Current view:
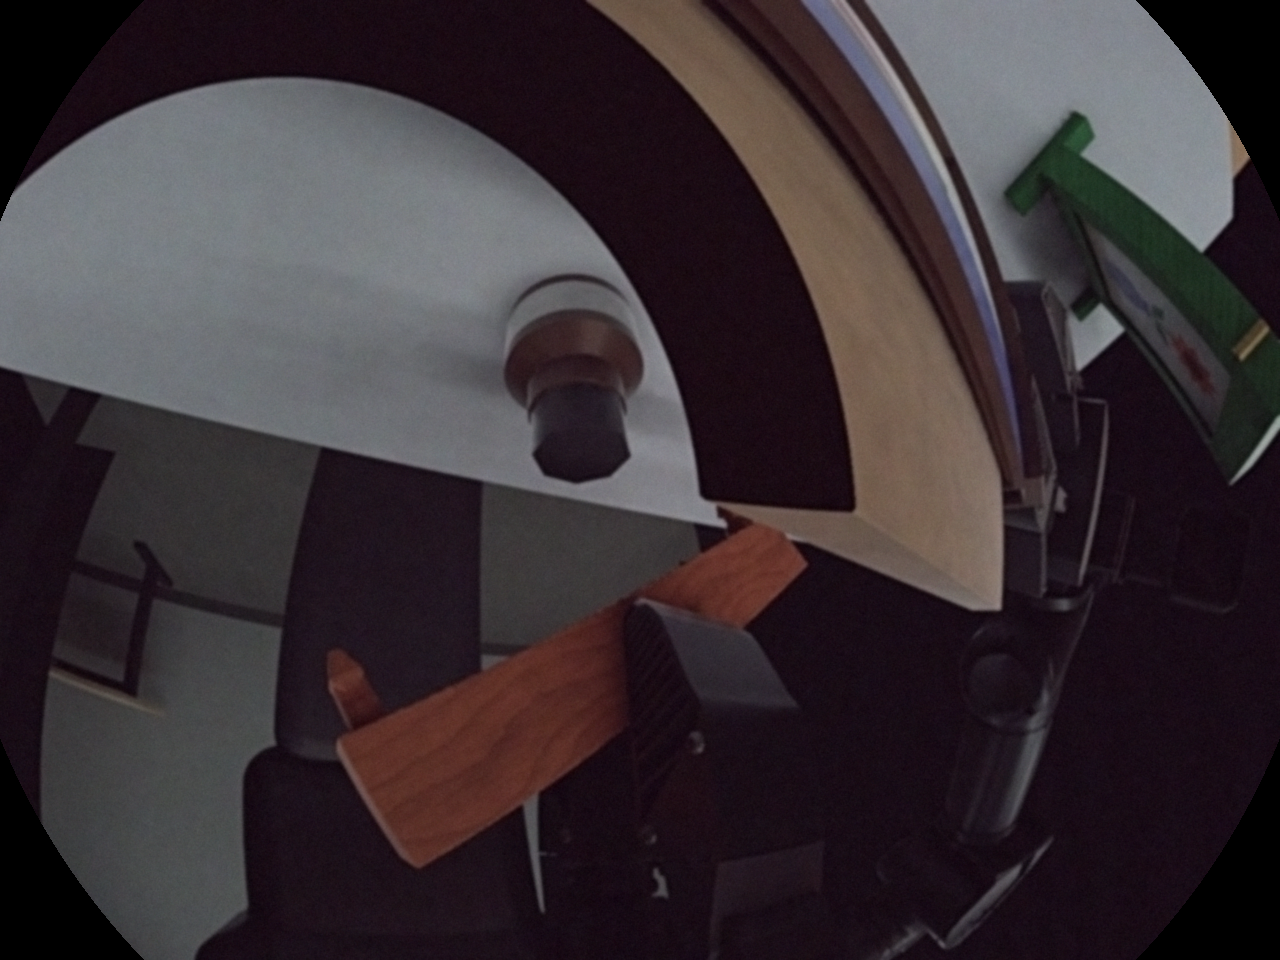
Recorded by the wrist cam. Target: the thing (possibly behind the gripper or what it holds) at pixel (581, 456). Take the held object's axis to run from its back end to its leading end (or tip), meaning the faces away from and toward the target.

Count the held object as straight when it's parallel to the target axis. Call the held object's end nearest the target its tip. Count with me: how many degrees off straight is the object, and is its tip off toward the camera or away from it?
12 degrees, toward the camera.
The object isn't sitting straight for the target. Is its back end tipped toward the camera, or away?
Away
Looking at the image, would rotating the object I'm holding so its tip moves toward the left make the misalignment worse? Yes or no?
Yes
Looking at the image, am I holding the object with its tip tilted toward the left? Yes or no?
Yes
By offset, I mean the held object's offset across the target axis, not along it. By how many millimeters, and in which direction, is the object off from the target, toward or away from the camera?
3.6 mm toward the camera
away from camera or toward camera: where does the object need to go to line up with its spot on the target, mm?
away from camera, 3.6 mm
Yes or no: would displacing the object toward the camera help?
No
